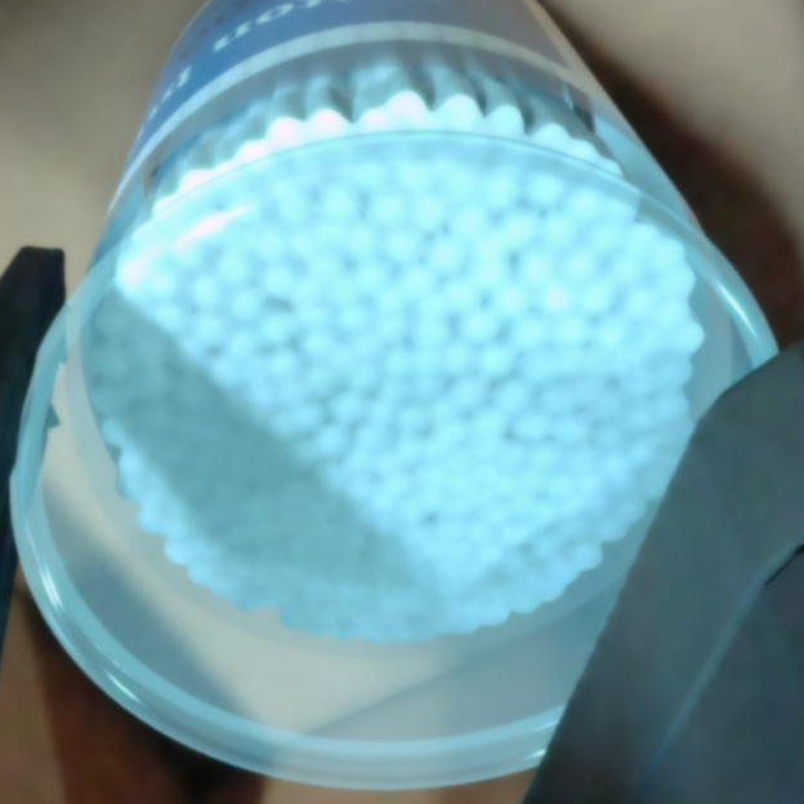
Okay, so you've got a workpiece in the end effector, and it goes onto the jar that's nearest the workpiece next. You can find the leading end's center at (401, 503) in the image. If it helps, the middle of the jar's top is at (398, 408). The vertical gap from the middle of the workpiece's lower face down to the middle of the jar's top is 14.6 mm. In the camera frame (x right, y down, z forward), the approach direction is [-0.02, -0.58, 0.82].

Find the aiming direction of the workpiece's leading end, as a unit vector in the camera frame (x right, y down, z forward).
[-0.03, -0.63, 0.77]
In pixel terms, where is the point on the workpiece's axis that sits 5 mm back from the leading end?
(405, 532)
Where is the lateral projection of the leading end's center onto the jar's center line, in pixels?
(407, 476)
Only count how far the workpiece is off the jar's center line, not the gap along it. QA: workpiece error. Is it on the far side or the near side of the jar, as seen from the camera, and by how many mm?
Far side, 3.3 mm
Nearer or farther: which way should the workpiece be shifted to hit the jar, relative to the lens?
Nearer
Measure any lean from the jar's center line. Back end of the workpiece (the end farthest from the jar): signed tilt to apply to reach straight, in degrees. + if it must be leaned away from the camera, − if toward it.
-4.1°
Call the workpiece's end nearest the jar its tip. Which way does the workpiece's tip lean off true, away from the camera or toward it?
Toward
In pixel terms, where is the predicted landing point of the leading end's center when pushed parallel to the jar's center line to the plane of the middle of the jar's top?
(393, 433)
